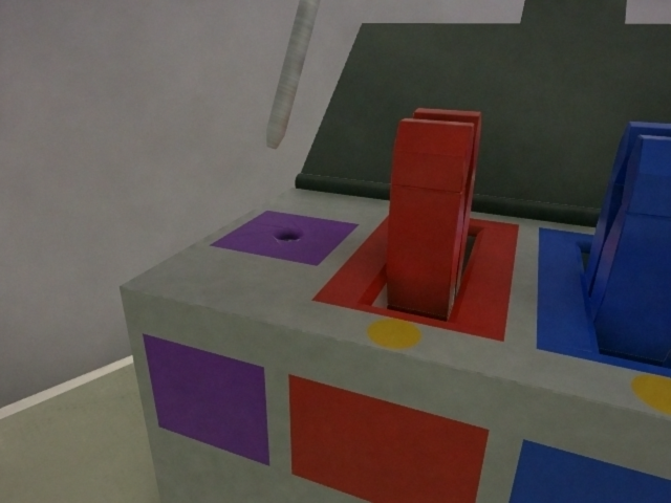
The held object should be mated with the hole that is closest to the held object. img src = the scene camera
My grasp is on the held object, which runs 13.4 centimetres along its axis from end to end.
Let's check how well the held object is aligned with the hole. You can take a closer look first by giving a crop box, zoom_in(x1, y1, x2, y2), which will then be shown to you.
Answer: zoom_in(160, 0, 450, 290)
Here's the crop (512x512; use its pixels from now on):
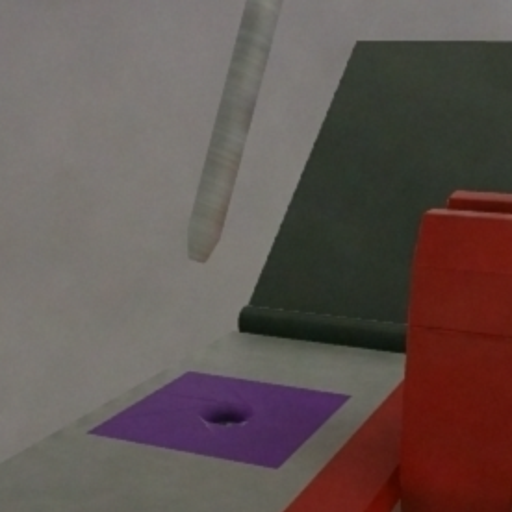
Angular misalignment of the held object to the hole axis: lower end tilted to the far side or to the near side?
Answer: Near side
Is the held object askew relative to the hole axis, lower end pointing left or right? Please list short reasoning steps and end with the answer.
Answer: Lower end at (196, 261)
30 mm back along its center line: (250, 54)
If it were straight, that would be at (187, 38)
The difference has a component of 63.2 px right
At about 7.28 px/mm, that's 63.2 / 7.28 = 8.7 mm
Its back end leans asin(8.7 / 30) = 17° that way, so its lower end points left
=> Left
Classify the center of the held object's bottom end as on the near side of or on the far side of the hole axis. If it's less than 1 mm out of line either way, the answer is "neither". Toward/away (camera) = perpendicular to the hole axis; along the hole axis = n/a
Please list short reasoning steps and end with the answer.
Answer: Lower end at (196, 261), hole at (226, 413)
Gap along the axis ≈ 28.1 mm
Pushed straight in, it lands at (203, 434)
Its miss has a component of 20.8 px to the near side
Scale that way ≈ 2.28 px/mm
Offset = 20.8 / 2.28 = 9.1 mm
=> Near side
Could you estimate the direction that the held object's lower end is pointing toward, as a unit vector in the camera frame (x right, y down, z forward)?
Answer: [-0.28, 0.94, 0.18]
